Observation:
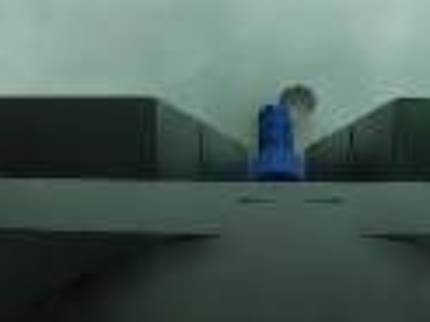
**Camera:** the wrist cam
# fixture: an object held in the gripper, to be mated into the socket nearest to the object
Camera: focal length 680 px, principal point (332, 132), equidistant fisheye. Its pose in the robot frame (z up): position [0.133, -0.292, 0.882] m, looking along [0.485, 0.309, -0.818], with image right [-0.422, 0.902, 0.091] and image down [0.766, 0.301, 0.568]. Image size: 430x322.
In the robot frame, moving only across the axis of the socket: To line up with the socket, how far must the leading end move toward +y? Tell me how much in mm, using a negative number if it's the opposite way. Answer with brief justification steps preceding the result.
Move to the right ≈ 5.8 mm, along [-0.44, 0.90, 0.00]
Move away from the viewer ≈ -2.9 mm, along [0.90, 0.44, 0.00]
y: 5.8 × 0.9 + -2.9 × 0.44 = 3.9 mm
Answer: 3.9
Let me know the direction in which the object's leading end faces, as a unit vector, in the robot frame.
[-0.01, -0.01, -1.00]
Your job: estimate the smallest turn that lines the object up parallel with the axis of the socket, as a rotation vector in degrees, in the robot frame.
[0, -1, 0]
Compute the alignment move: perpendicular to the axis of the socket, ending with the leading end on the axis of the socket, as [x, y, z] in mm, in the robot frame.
[-5.2, 3.9, 0.0]
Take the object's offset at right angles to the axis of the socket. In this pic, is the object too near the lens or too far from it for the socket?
Too far
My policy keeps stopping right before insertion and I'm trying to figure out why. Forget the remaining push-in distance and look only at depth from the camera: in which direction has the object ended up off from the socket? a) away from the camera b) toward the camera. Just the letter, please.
a
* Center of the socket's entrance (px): (297, 102)
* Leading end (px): (274, 117)
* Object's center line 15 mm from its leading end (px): (275, 156)
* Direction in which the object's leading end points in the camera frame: [-0.09, -0.58, 0.81]
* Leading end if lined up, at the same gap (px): (298, 105)
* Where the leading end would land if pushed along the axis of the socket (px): (274, 114)
